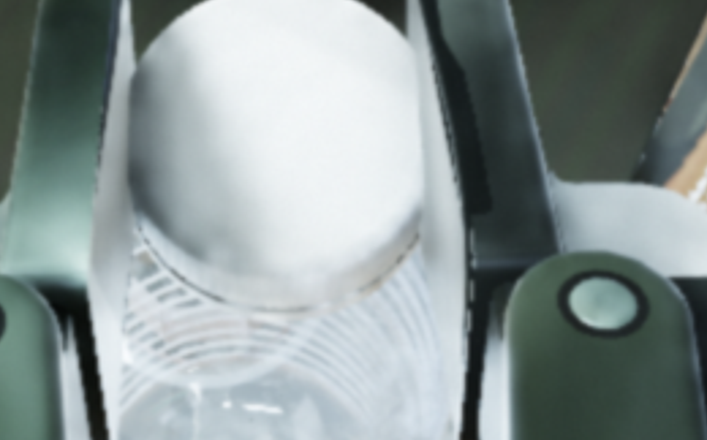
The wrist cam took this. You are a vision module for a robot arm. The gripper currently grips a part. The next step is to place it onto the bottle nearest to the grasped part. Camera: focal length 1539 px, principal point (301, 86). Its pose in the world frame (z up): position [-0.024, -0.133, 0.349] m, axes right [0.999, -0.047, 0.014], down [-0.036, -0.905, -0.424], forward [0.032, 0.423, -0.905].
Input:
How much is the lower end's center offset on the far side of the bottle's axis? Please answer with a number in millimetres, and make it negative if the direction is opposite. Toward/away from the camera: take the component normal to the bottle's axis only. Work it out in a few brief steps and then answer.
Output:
Lower end at (281, 172), bottle at (202, 220)
Gap along the axis ≈ 21.9 mm
Pushed straight on, it lands at (281, 250)
Its miss has a component of 35.5 px nearer to the camera
Scale that way ≈ 8.98 px/mm
Offset = 35.5 / 8.98 = 4.0 mm
Answer: -4.0
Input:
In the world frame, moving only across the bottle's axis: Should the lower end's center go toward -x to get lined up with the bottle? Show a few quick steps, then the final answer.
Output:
Move to the right ≈ -8.1 mm, along [1.00, 0.03, 0.00]
Move further from the camera ≈ 4.0 mm, along [-0.03, 1.00, 0.00]
x: -8.1 × 1.0 + 4.0 × -0.03 = -8.2 mm
Answer: Yes
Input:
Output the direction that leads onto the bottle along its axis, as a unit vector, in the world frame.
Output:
[0.00, 0.00, -1.00]
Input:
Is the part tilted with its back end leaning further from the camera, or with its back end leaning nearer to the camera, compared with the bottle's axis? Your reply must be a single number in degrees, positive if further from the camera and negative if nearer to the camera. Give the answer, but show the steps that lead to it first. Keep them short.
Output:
Lower end at (281, 172)
10 mm back along its center line: (279, 129)
If it were straight, that would be at (281, 129)
The difference has a component of 0.2 px further from the camera
At about 10.65 px/mm, that's 0.2 / 10.65 = 0.0 mm
Its back end leans asin(0.0 / 10) = 0° that way
Answer: 0
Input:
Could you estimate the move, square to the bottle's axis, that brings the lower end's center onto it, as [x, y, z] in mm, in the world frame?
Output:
[-8.2, 3.7, 0.0]
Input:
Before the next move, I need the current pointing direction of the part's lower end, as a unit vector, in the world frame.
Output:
[0.02, 0.00, -1.00]
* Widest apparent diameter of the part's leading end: 309 px
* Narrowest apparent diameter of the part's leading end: 285 px
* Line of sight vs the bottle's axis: 20°
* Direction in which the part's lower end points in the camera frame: [0.01, 0.42, 0.91]
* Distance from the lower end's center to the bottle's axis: 9.0 mm
